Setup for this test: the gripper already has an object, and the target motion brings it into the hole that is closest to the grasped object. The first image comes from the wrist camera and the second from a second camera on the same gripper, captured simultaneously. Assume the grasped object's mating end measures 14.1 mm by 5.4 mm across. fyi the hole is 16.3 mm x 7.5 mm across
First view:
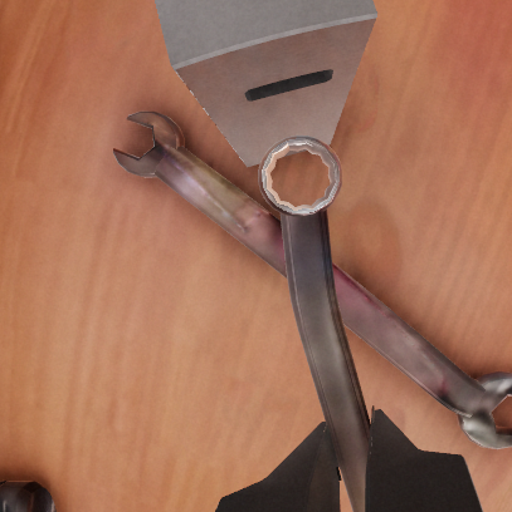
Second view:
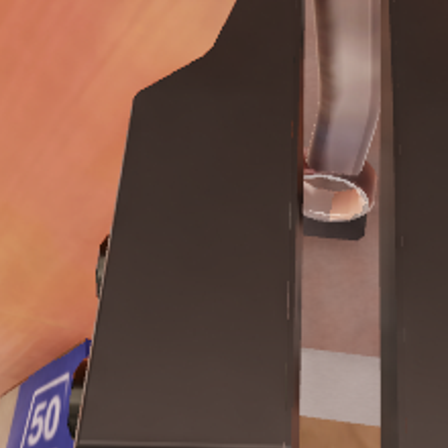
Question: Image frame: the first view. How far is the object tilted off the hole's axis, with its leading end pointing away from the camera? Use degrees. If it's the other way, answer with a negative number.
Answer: 0

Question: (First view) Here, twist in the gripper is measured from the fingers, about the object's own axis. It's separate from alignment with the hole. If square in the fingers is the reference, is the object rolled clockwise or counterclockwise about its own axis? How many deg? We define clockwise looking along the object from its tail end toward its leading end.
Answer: clockwise, 7°

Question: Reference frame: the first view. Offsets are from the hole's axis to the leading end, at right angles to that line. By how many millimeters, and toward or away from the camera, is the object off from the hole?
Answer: 4.5 mm toward the camera.

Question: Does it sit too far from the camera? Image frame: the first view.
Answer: No.

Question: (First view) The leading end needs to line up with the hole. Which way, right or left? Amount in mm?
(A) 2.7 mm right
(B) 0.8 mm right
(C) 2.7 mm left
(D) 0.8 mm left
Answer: A

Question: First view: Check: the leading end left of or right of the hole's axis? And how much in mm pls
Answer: left, 2.7 mm

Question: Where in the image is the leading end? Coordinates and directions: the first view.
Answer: [289, 138]

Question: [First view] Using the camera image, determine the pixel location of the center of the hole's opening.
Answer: [289, 85]

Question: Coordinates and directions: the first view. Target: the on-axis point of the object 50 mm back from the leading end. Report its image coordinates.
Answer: [363, 408]

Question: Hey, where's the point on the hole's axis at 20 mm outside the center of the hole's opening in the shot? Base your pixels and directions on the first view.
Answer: [319, 186]

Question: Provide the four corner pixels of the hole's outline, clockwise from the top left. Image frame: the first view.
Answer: [243, 91], [334, 67], [331, 81], [247, 102]

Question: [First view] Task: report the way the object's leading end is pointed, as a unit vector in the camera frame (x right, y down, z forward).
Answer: [-0.27, -0.94, -0.23]

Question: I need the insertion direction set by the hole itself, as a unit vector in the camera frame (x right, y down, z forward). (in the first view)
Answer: [-0.27, -0.94, -0.22]

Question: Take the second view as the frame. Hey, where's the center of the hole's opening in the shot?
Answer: [317, 216]

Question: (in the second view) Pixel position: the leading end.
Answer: [329, 209]

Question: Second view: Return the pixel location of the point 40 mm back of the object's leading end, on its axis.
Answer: [319, 43]

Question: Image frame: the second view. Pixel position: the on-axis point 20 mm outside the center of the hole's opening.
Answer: [312, 151]

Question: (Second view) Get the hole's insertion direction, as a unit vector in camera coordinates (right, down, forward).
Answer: [0.03, 0.62, 0.78]

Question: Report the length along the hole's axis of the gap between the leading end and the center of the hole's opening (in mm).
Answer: 10.9 mm

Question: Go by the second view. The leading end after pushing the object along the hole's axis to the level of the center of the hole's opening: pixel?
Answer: [331, 242]

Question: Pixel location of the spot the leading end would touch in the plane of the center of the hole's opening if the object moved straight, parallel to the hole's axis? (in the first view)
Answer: [272, 81]
